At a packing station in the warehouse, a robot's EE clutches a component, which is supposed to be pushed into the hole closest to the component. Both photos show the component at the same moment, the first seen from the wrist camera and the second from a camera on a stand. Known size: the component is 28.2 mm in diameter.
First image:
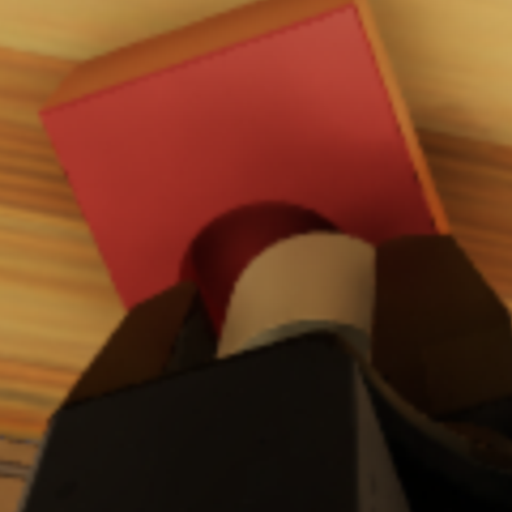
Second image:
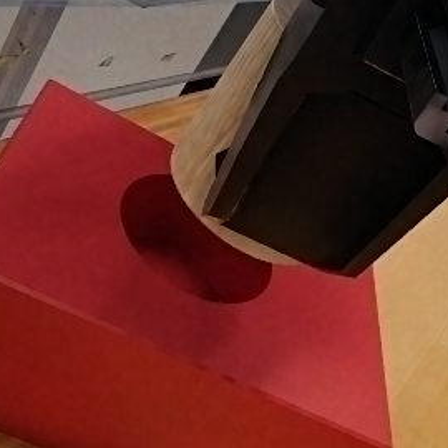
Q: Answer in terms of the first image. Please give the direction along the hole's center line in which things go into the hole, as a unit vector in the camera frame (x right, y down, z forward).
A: [-0.04, -0.25, 0.97]
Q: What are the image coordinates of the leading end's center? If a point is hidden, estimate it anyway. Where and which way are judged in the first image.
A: [322, 319]
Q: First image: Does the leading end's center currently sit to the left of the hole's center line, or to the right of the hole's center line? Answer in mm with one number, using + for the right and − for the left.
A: +8
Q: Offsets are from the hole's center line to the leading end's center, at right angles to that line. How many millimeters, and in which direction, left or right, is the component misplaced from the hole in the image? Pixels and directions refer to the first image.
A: 8 mm, right
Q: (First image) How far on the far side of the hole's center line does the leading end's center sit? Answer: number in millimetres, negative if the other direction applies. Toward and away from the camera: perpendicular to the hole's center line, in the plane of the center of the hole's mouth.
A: -4
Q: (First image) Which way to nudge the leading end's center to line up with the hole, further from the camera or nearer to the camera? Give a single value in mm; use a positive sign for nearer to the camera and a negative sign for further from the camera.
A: -4
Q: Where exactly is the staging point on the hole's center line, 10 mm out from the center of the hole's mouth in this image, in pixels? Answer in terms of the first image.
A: [267, 316]
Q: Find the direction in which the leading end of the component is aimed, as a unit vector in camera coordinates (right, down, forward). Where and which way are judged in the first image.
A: [-0.03, -0.24, 0.97]
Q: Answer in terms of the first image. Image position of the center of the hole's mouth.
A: [271, 289]
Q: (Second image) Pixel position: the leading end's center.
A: [248, 197]
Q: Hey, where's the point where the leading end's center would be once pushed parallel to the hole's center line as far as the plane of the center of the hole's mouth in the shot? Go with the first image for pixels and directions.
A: [325, 269]
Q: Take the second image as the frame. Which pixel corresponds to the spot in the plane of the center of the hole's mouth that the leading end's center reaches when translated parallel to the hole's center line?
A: [194, 270]
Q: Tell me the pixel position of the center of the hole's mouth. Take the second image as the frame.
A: [199, 235]
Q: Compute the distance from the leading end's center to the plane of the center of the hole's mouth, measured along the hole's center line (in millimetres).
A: 18
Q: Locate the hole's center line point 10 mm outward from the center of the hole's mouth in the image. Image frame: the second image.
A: [227, 197]
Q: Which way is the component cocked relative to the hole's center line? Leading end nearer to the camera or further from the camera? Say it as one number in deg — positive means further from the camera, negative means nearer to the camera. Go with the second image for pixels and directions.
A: -1
